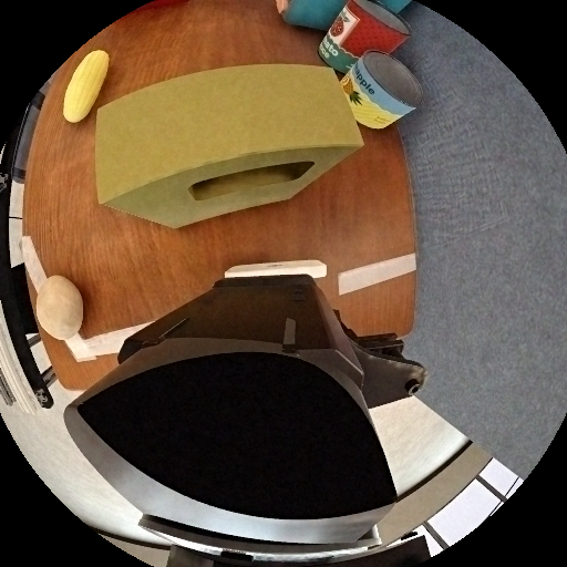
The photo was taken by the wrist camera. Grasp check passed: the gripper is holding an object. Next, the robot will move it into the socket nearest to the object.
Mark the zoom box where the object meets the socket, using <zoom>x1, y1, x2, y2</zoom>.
<zoom>120, 90, 390, 360</zoom>
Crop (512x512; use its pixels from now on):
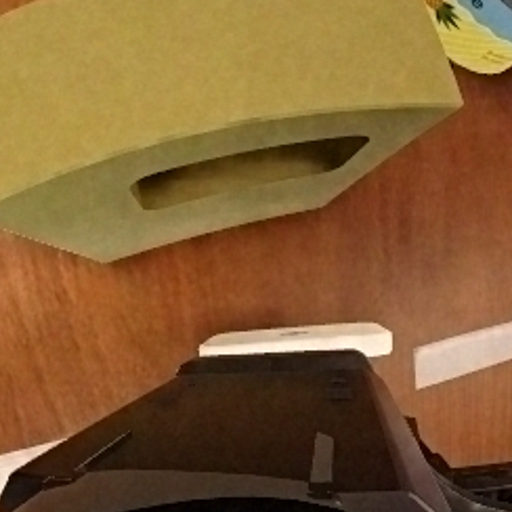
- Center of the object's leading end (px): (294, 332)
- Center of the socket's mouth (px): (249, 171)
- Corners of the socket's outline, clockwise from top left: (123, 182), (378, 133), (336, 171), (146, 213)
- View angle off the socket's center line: 74°
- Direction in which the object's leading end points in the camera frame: [-0.07, -0.97, -0.22]
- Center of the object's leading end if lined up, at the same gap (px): (293, 345)
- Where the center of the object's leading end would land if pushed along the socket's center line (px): (258, 191)
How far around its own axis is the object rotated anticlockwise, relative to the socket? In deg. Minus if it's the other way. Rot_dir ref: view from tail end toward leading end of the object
12
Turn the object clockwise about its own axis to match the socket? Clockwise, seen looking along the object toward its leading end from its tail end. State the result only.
Yes
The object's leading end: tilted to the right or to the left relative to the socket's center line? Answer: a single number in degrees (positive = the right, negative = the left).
10
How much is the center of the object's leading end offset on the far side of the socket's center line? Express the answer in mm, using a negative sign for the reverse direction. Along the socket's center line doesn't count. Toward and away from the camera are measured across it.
20
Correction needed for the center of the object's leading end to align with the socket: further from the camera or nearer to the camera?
Nearer
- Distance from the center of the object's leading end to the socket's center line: 20 mm
